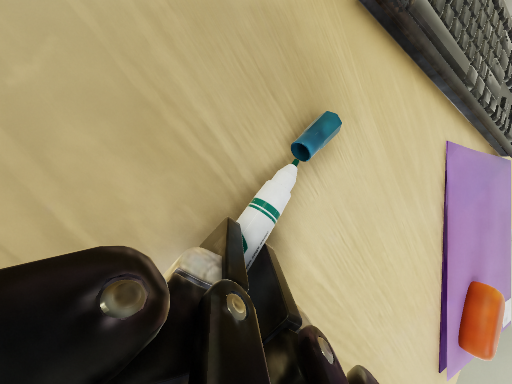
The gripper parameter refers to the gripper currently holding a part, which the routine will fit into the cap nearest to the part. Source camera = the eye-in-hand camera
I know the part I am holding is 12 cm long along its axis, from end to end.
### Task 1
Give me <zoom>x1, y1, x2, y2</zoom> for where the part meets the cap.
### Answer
<zoom>240, 120, 340, 220</zoom>
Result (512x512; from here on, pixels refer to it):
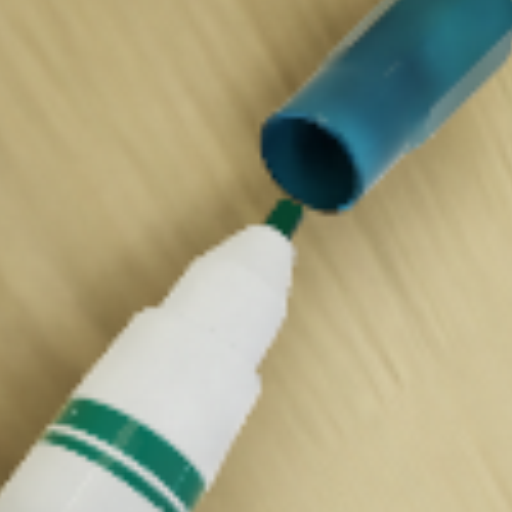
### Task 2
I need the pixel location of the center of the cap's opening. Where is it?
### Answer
[308, 164]
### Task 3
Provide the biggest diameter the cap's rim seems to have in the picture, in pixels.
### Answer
109
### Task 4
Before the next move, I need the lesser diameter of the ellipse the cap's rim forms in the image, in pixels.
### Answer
72
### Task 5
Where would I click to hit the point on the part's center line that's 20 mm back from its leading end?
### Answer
[214, 329]
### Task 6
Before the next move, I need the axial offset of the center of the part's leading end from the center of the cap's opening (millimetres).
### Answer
3.6
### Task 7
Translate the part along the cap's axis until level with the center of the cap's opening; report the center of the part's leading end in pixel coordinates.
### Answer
[315, 184]
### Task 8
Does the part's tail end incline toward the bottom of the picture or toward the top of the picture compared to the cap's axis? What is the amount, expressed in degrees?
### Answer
10° down
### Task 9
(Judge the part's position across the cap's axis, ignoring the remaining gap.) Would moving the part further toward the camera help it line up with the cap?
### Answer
Yes
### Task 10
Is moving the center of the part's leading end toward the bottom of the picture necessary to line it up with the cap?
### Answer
No
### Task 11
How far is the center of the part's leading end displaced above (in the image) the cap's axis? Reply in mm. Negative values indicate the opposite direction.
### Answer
-2.3
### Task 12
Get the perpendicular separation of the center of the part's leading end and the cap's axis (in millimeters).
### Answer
2.8
